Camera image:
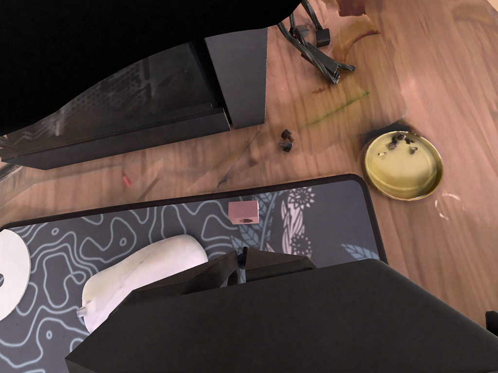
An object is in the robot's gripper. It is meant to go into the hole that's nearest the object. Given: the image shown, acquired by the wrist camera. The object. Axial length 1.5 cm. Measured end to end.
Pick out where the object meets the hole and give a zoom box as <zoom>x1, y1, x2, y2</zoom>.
<zoom>210, 210, 310, 310</zoom>
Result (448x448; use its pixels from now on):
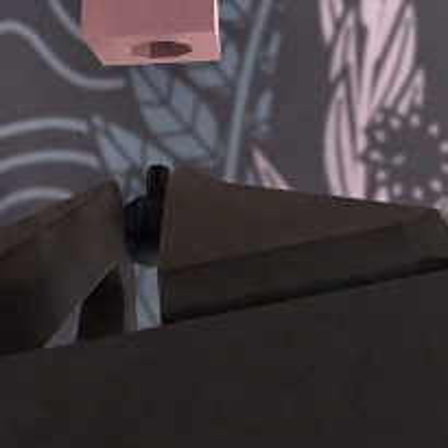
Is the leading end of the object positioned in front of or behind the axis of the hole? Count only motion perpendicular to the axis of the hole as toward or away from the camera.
Behind
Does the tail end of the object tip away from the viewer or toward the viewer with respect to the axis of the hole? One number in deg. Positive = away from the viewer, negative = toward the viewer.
-24.3
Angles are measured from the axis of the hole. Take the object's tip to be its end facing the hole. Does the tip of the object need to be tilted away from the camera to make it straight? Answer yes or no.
no
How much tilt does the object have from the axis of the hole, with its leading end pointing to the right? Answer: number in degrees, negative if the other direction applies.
3.8
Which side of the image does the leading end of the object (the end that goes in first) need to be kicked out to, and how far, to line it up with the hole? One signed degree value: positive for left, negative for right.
3.8°
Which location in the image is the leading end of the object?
(158, 170)
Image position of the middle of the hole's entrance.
(159, 50)
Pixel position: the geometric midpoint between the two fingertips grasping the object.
(154, 212)
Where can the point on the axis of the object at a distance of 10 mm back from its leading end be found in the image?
(155, 229)
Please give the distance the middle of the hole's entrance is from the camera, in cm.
12.5 cm
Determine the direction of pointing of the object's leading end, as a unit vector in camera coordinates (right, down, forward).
[0.03, -0.63, 0.78]
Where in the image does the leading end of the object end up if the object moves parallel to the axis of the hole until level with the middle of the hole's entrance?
(157, 61)
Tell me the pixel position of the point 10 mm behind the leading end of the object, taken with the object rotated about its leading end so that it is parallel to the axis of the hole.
(159, 235)
